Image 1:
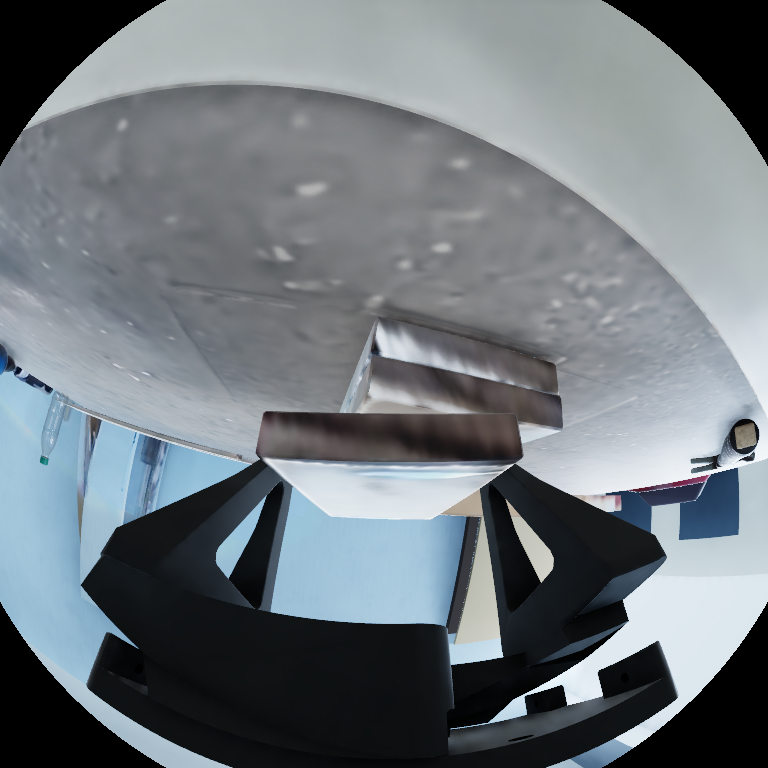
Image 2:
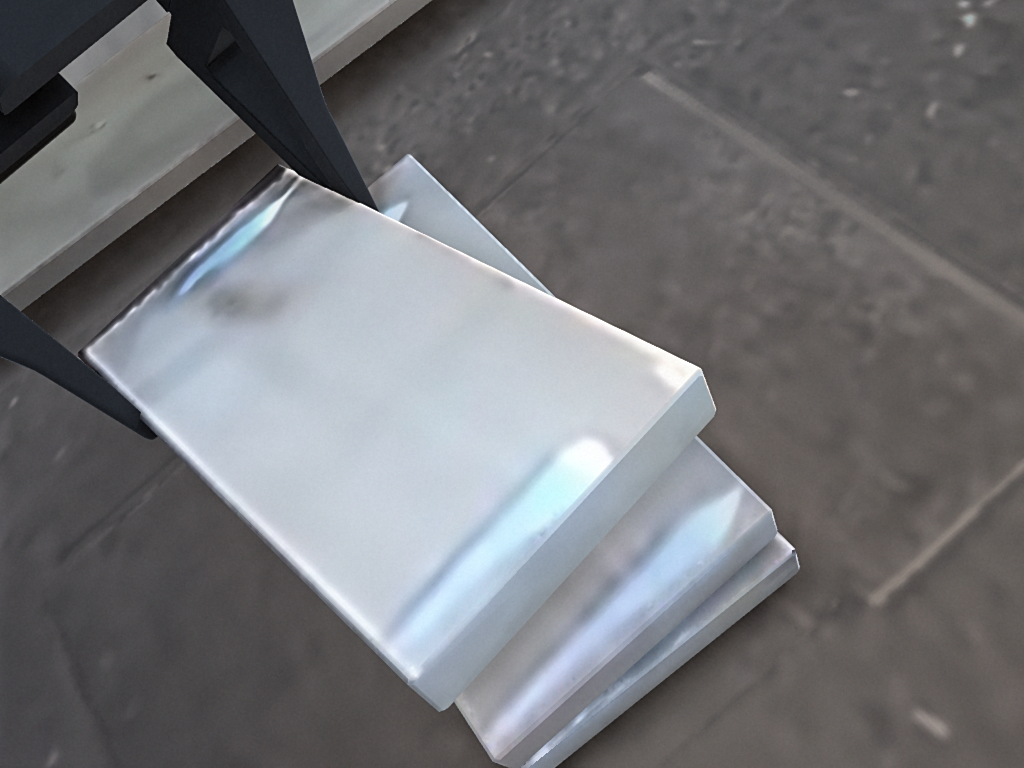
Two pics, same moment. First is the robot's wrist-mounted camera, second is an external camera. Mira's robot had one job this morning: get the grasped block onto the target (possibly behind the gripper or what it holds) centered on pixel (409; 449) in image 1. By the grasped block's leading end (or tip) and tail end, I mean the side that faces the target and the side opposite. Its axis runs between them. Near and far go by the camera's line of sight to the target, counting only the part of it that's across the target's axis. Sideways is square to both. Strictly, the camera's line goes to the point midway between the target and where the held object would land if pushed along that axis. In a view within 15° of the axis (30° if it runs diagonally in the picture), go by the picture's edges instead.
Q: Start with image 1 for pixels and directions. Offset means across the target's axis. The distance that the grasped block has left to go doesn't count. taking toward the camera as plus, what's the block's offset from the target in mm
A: +8.6 mm
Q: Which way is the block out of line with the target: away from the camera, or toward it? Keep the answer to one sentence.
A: It is out of line toward the camera.
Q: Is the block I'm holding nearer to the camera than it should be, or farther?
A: It's nearer than it should be.
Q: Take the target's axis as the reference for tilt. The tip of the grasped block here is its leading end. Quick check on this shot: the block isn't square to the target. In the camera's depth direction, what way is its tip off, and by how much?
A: Away from the camera, 9°
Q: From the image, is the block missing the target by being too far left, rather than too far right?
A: Yes
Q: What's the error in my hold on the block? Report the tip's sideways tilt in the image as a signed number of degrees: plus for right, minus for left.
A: -6°
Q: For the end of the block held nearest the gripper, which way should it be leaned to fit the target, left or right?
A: left
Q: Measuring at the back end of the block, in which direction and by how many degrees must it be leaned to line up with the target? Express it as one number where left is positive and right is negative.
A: +6°
